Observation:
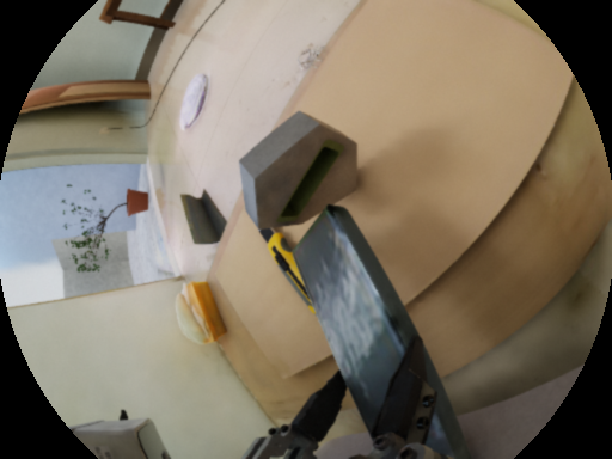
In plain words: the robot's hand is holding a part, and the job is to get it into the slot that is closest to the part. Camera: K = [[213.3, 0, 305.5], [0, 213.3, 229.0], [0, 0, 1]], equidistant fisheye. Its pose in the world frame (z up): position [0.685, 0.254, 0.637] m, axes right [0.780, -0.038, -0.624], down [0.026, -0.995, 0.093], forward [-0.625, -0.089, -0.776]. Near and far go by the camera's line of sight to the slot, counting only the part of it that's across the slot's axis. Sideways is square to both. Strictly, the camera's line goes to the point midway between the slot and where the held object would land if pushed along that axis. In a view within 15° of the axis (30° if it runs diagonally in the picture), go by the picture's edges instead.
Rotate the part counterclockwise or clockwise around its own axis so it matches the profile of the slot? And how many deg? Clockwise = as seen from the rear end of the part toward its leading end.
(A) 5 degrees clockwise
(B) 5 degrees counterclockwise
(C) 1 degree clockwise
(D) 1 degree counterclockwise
A

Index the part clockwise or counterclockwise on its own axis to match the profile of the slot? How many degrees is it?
5 degrees clockwise

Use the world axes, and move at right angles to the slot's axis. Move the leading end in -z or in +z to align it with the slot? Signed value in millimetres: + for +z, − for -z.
17.7

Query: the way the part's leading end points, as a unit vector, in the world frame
[-0.63, 0.72, -0.27]

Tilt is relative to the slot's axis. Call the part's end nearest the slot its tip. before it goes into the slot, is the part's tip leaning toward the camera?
no

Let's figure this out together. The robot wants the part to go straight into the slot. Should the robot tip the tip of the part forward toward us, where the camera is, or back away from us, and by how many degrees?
Forward toward us, 12 degrees.

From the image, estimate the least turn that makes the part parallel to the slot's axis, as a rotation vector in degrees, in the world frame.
[11, 12, 6]

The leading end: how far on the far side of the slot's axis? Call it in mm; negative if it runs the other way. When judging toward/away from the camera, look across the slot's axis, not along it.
29.3

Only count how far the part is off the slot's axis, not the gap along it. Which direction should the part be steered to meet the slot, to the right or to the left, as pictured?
It should be steered to the right.
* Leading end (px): (315, 229)
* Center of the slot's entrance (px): (309, 184)
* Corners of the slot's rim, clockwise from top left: (323, 146), (340, 152), (298, 215), (279, 217)
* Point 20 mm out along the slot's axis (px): (327, 203)
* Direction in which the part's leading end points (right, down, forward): [-0.35, -0.76, 0.54]
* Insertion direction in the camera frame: [-0.60, -0.70, 0.40]
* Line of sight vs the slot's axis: 58 degrees
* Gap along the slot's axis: 16.3 mm
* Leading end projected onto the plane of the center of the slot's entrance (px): (303, 215)
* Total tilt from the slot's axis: 17 degrees
